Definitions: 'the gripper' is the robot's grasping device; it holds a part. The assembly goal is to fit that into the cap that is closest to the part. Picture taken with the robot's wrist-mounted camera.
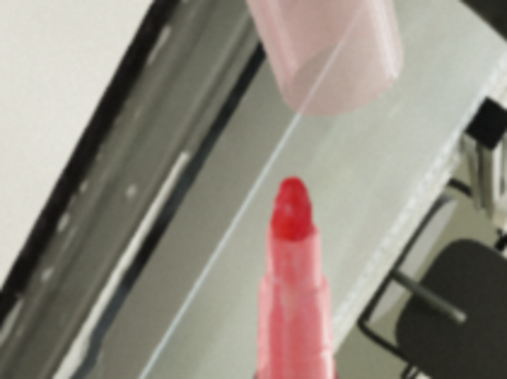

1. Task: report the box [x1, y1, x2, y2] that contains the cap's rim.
[290, 39, 394, 111]
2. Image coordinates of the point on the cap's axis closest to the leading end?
(362, 144)
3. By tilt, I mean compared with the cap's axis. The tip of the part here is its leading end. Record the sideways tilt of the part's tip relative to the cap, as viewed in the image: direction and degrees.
Right, 19°
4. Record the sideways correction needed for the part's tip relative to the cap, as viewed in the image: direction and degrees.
Left, 19°
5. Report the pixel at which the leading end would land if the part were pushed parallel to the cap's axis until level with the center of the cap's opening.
(267, 110)
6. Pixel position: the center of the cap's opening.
(342, 74)
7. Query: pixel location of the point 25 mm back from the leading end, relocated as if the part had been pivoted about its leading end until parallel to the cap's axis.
(350, 328)
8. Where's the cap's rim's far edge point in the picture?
(331, 45)
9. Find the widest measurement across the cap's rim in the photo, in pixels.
110 px
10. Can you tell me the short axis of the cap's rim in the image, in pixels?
64 px
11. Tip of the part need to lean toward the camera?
Yes
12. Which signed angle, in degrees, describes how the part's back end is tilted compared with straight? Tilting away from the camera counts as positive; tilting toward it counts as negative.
-14°
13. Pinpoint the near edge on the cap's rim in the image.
(354, 105)
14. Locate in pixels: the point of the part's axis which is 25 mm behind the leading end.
(296, 370)
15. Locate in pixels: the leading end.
(293, 177)
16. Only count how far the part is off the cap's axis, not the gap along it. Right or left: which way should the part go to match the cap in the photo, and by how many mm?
Right, 8.2 mm
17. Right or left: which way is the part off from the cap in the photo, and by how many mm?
Left, 8.2 mm
